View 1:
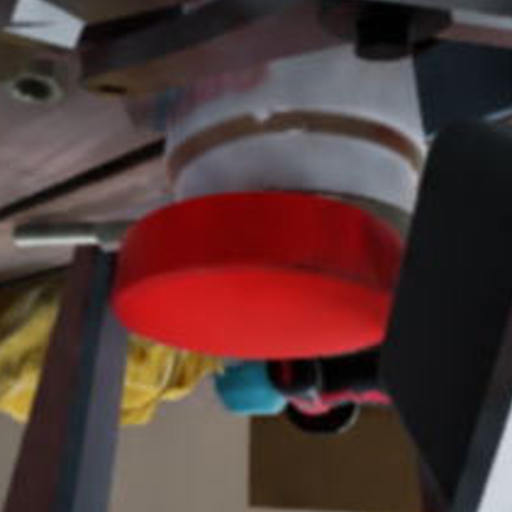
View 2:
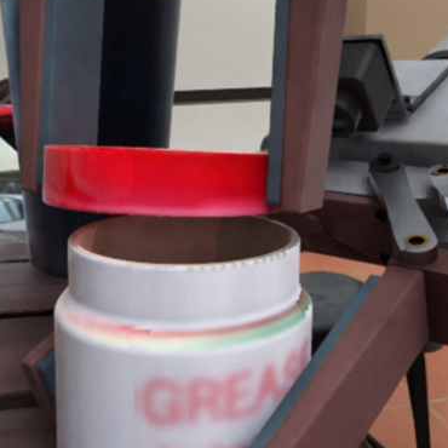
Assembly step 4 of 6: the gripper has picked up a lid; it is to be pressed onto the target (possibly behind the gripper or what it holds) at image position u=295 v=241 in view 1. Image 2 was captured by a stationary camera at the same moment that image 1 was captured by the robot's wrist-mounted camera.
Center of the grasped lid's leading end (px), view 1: [261, 260]
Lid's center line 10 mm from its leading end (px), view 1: [261, 308]
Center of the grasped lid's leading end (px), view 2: [167, 202]
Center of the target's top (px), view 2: [186, 233]
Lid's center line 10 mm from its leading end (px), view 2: [169, 160]
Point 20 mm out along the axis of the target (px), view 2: [186, 144]
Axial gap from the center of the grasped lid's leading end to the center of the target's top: 5.5 mm
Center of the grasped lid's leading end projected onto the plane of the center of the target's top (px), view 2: [167, 225]
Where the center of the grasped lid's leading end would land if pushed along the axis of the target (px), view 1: [261, 234]

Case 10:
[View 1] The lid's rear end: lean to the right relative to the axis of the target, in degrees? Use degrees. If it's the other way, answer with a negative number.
-1

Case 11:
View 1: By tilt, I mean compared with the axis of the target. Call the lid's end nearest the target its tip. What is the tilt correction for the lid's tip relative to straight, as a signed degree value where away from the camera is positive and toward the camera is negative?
-6°

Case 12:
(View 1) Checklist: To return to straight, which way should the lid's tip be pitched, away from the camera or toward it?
The tip should be pitched 6° toward the camera.

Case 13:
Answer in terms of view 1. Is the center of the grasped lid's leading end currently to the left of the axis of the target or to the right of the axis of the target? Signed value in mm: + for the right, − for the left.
-7.2

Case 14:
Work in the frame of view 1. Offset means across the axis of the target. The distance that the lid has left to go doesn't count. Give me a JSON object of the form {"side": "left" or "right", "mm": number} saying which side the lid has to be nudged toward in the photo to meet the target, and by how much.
{"side": "right", "mm": 7.2}

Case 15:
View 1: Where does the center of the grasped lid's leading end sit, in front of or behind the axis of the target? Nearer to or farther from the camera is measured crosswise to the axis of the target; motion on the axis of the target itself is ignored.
In front

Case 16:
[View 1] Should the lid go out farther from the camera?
Yes

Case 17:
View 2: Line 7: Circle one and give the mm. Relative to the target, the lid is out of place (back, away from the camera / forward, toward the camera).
Back, away from the camera, 7.5 mm

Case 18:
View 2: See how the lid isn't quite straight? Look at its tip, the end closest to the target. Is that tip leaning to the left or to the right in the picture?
Left

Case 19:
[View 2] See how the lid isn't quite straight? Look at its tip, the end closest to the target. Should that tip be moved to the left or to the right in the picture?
Right
